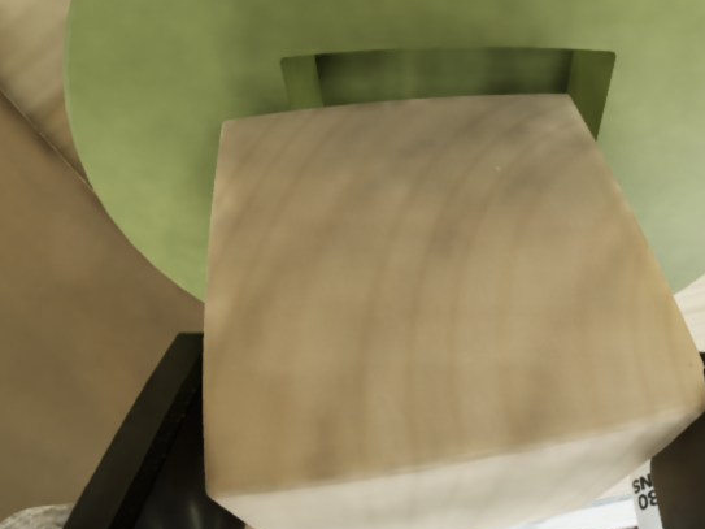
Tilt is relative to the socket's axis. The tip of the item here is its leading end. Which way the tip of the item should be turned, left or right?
It should be turned to the right.
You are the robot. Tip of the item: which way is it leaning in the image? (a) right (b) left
b
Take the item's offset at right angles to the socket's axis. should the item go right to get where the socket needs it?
yes
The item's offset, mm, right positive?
-8.9 mm
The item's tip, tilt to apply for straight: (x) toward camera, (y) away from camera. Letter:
y
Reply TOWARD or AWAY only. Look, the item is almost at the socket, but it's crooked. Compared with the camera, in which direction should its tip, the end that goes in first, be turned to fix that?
AWAY
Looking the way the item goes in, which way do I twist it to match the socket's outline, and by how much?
Counterclockwise, 4.3°
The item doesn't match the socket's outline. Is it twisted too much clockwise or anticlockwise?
clockwise
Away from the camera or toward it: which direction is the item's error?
Away from the camera.
